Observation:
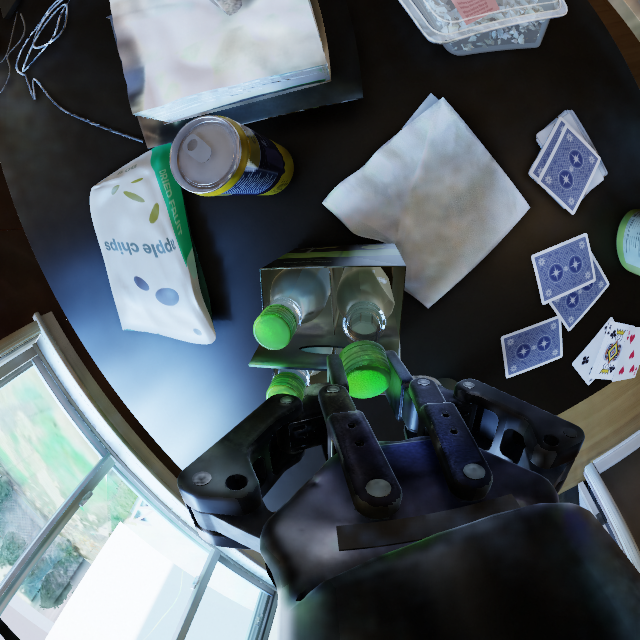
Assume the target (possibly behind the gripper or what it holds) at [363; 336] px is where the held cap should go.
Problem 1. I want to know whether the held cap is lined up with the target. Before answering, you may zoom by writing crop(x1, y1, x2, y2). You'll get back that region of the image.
crop(300, 300, 400, 400)
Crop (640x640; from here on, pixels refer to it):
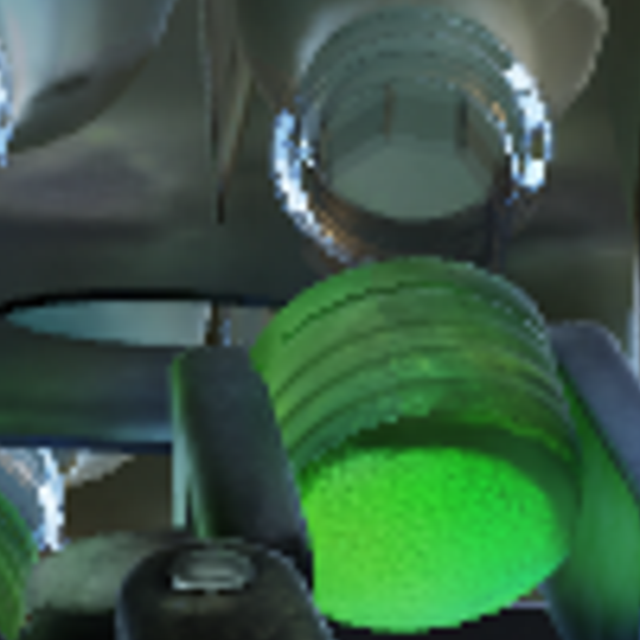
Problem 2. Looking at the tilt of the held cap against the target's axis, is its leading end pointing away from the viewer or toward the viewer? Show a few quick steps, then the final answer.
If it were straight, the held cap would be seen about 29° from end-on
It's seen about 45° from end-on
Its rear end leans 45 - 29 = 16° away from the viewer, so its leading end points toward the viewer
=> Toward
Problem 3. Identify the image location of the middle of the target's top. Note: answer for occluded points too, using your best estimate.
(407, 232)
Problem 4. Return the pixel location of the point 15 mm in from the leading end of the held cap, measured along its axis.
(426, 508)
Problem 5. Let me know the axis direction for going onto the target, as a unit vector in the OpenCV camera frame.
[0.15, -0.37, 0.92]
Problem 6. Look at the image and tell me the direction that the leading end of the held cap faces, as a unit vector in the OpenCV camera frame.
[-0.06, -0.60, 0.80]
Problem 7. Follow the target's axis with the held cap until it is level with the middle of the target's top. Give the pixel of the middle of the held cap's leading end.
(404, 237)
